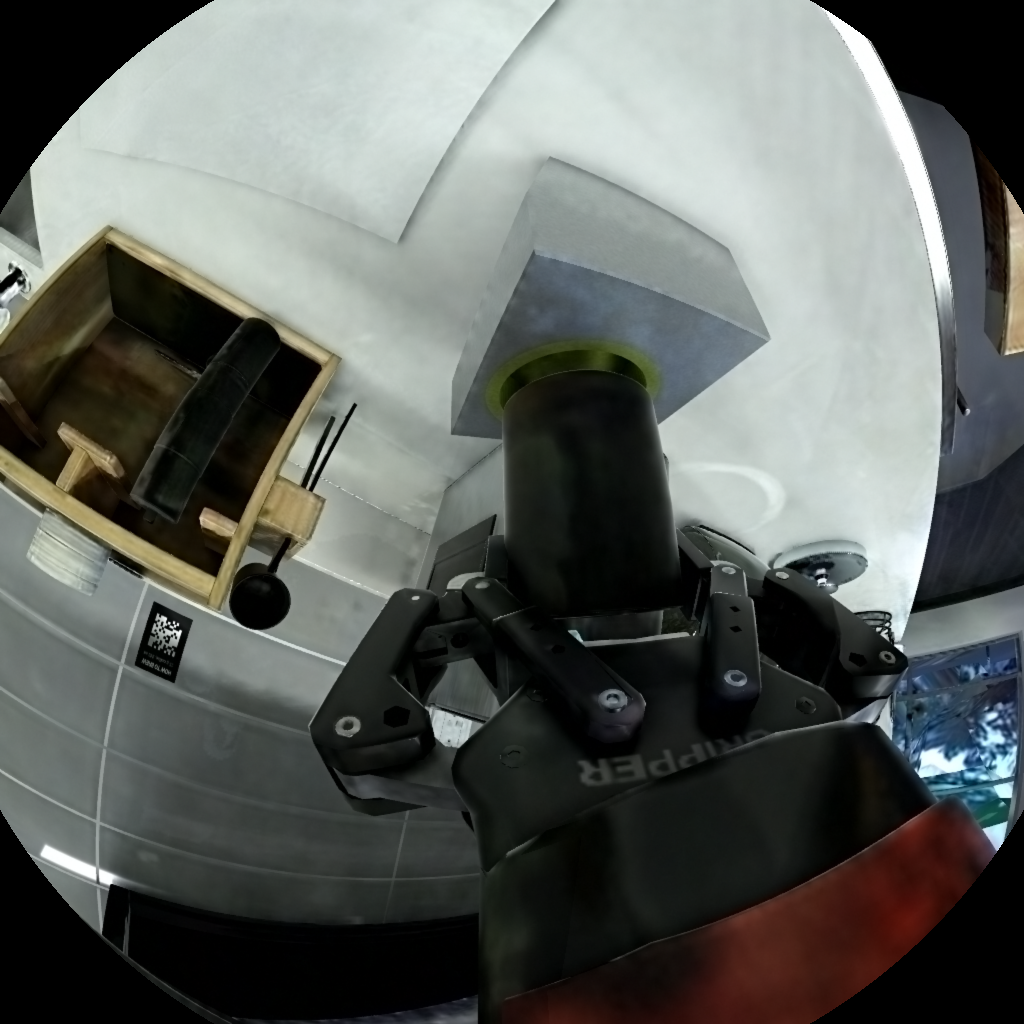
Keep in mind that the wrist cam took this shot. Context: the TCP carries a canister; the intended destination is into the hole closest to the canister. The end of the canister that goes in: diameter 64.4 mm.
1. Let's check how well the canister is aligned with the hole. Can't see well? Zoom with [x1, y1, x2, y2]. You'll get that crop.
[410, 210, 890, 690]
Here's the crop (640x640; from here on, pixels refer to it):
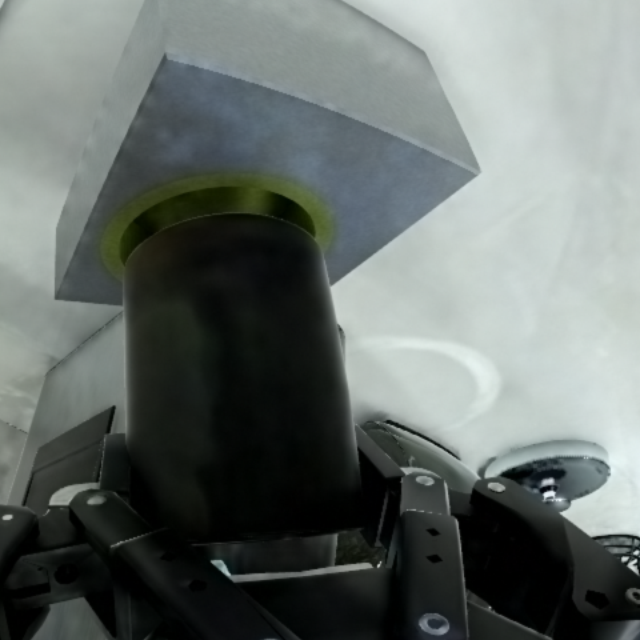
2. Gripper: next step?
Move the canister 0.8 mm left and 2.6 mm away from the camera. Then push it straight in.
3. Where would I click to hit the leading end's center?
[223, 268]
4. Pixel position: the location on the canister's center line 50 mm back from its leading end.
[239, 422]
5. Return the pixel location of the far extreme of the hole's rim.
[223, 292]
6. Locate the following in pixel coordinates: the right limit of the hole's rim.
[315, 237]
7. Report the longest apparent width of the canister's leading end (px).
197 px
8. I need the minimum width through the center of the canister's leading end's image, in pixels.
101 px
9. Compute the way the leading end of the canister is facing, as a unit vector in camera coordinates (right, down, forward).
[-0.04, -0.96, 0.29]
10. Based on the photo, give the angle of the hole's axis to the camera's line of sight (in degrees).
58°
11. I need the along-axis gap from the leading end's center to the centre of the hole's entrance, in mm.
9.4 mm
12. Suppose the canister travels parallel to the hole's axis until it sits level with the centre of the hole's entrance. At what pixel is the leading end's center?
[219, 243]
